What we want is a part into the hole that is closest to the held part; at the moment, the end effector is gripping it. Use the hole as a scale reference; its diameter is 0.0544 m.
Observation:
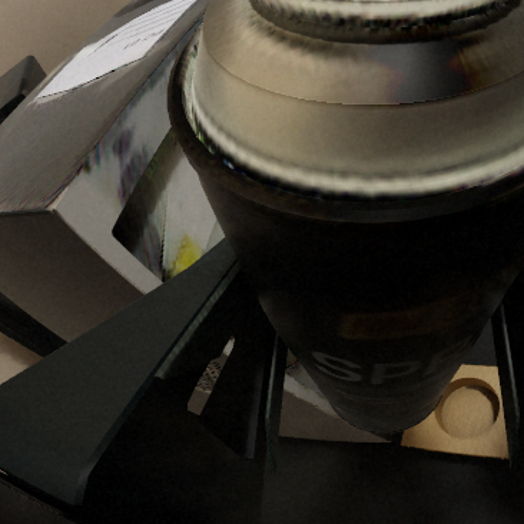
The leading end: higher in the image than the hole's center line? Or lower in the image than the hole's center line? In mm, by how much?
12.2 mm lower

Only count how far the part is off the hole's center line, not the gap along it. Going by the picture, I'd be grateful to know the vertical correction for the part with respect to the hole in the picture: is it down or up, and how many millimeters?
Up, 12.2 mm

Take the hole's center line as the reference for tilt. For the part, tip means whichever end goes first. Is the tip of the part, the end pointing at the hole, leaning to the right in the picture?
No

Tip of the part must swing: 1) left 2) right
2

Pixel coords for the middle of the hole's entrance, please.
(466, 407)

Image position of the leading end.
(384, 375)

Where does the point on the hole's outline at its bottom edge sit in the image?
(468, 438)

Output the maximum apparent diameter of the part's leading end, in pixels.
123

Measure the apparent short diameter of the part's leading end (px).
114

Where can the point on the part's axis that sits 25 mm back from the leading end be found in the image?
(384, 361)

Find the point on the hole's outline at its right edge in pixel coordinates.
(500, 403)

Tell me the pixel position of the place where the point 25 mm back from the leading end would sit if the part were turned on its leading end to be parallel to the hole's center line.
(364, 360)

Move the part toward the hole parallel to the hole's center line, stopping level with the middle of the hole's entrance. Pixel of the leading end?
(453, 423)

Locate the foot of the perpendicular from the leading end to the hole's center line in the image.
(409, 347)
